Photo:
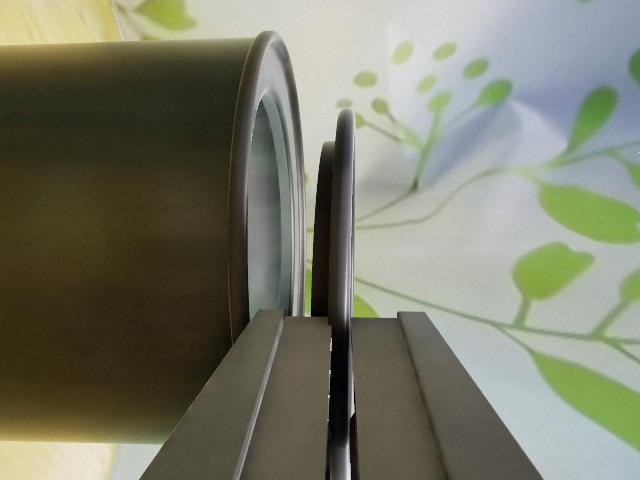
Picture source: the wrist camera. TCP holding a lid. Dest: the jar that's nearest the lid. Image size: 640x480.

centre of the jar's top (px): (287, 241)
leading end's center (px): (324, 300)
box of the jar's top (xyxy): [245, 30, 306, 452]
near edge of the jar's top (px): (245, 226)
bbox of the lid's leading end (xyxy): [310, 140, 332, 470]
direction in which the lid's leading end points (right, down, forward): [-1.00, -0.02, 0.07]
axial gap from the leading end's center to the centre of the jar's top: 10.7 mm
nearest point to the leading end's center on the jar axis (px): (328, 241)
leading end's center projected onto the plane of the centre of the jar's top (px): (278, 300)
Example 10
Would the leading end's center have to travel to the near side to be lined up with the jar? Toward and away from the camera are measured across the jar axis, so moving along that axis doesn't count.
no
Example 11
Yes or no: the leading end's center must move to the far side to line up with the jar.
yes
